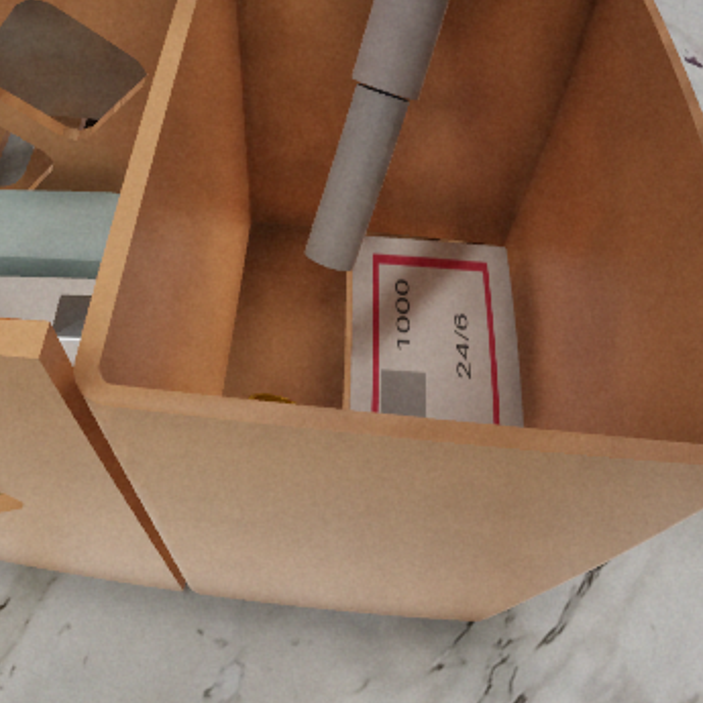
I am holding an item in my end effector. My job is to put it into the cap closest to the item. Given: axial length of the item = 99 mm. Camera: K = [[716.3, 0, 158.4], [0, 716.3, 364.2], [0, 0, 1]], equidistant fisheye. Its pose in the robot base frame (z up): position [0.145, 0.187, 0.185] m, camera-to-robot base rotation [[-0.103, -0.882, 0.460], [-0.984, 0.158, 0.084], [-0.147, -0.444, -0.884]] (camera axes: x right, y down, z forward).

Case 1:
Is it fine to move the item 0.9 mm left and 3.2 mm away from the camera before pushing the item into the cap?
Not yet. Swing the item's tail end 2° left and 9° away from the camera, pivoting on its leading end. Then make that move, and slide it straight in.

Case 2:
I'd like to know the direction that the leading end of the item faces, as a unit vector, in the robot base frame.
[-0.49, 0.39, -0.78]

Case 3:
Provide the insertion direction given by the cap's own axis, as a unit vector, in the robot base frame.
[-0.62, 0.39, -0.68]
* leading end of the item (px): (329, 259)
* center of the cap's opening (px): (277, 406)
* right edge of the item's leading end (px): (353, 268)
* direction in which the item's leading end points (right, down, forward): [-0.22, 0.84, 0.49]
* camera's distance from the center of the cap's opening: 11.5 cm
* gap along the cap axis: 25.4 mm
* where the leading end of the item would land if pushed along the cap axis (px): (280, 415)
